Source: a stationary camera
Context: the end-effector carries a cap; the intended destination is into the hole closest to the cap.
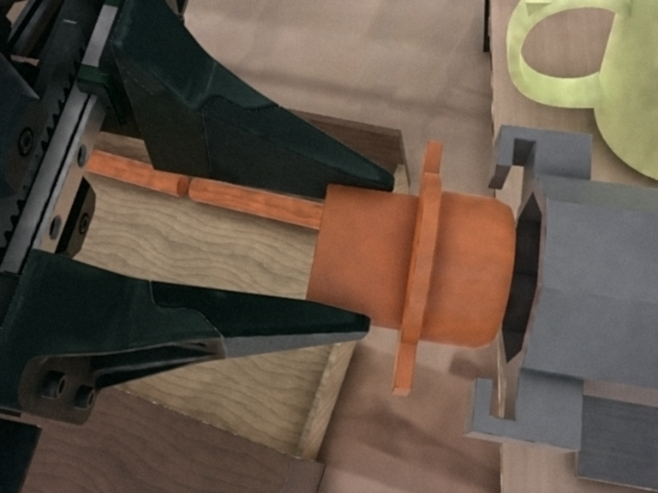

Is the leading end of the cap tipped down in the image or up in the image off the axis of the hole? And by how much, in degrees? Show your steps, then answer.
Leading end at [497, 275]
30 mm back along its center line: [378, 257]
If it were straight, that would be at [378, 258]
The difference has a component of 1.1 px up in the image
At about 3.9 px/mm, that's 1.1 / 3.9 = 0.3 mm
Its tail end leans asin(0.3 / 30) = 1° that way, so its leading end points down in the image
Answer: 1 degree down
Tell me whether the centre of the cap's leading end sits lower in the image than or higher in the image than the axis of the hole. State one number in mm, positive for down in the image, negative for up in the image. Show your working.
Leading end at [497, 275], hole at [519, 278]
Gap along the axis ≈ 5.2 mm
Pushed straight in, it lands at [518, 278]
Its miss has a component of 0.9 px down in the image
Scale that way ≈ 4.02 px/mm
Offset = 0.9 / 4.02 = 0.2 mm
Answer: +0.2
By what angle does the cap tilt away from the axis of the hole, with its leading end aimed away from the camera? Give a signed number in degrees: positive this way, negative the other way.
+2
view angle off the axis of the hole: 80 degrees
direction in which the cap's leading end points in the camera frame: [0.98, 0.15, -0.09]
